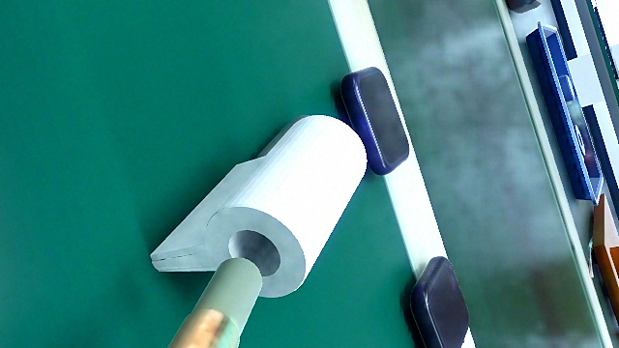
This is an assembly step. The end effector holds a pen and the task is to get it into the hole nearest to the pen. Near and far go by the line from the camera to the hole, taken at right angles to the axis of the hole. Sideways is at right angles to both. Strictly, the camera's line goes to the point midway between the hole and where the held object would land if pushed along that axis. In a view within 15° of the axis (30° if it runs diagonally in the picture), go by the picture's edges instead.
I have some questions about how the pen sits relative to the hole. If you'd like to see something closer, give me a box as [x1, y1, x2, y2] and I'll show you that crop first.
[110, 118, 340, 348]
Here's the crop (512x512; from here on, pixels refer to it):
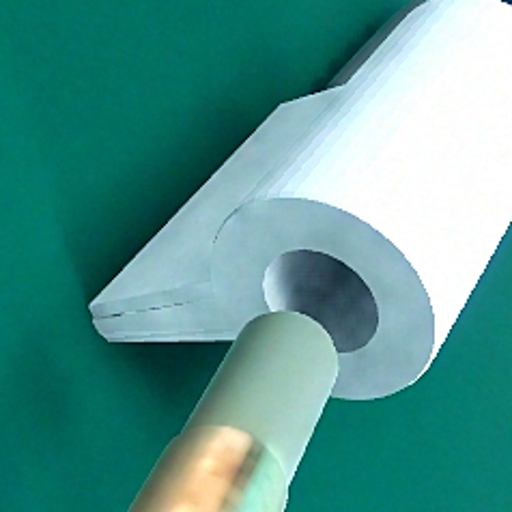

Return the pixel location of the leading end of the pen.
(291, 349)

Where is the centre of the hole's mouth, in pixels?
(320, 302)

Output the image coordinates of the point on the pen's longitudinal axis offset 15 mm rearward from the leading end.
(237, 454)

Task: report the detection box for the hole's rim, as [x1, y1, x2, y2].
[263, 249, 378, 353]

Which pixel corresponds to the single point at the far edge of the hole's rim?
(294, 338)

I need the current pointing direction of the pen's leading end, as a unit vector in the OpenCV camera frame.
[0.19, -0.42, 0.89]

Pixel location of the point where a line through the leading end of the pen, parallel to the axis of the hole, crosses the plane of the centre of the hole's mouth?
(337, 283)

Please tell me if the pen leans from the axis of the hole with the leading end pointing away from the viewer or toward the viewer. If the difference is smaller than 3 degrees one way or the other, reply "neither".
Away

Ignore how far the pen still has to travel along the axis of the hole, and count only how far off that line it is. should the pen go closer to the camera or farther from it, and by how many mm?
farther from the camera, 3.5 mm

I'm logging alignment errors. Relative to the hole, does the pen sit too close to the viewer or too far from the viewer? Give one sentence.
It sits too close to the viewer.
